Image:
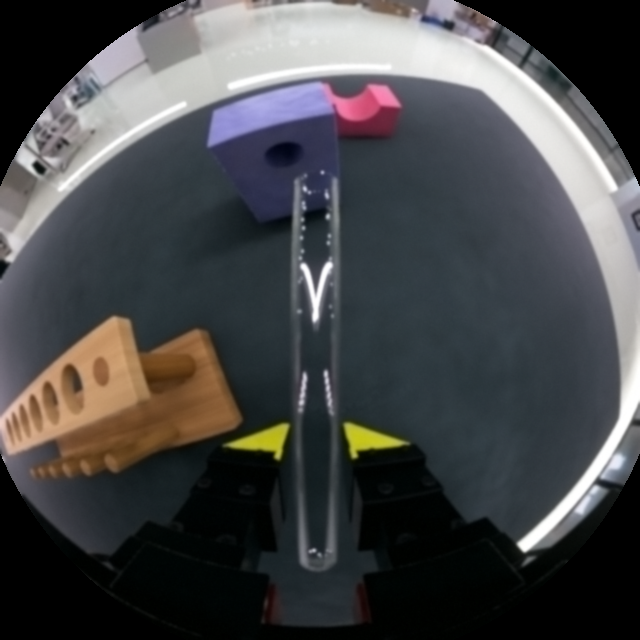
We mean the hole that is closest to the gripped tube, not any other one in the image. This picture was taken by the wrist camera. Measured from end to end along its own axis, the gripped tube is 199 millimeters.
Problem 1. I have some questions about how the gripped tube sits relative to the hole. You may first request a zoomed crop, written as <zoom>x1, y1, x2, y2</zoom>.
<zoom>180, 110, 420, 350</zoom>
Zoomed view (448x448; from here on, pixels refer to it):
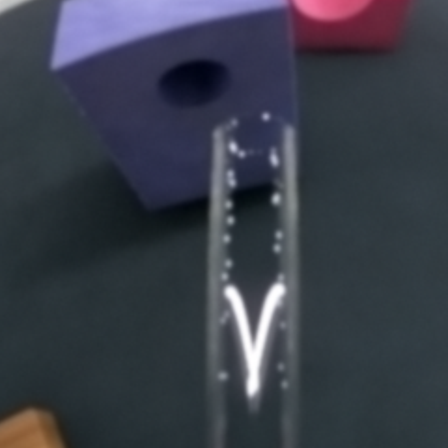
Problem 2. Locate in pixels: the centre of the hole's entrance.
[194, 84]
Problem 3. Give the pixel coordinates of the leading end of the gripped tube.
[254, 133]
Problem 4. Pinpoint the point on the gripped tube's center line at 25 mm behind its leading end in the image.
[253, 210]
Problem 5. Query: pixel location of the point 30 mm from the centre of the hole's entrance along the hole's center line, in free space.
[207, 164]
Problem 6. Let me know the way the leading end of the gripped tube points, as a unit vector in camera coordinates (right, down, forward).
[0.00, -0.99, 0.13]
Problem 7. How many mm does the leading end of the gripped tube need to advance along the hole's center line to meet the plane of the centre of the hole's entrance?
17.0 mm
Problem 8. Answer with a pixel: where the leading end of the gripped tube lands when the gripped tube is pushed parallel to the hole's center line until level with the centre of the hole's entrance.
[244, 92]
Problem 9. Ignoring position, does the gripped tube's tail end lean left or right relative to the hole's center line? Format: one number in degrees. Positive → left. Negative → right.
+10
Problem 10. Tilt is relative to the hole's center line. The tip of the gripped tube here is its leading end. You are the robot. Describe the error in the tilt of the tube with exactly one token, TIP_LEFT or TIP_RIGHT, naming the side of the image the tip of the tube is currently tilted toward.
TIP_RIGHT
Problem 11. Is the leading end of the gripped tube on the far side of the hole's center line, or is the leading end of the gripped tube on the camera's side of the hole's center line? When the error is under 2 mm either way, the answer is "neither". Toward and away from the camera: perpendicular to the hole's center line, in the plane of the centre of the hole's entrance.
far side
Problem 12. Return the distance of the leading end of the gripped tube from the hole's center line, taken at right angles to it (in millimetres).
14.8
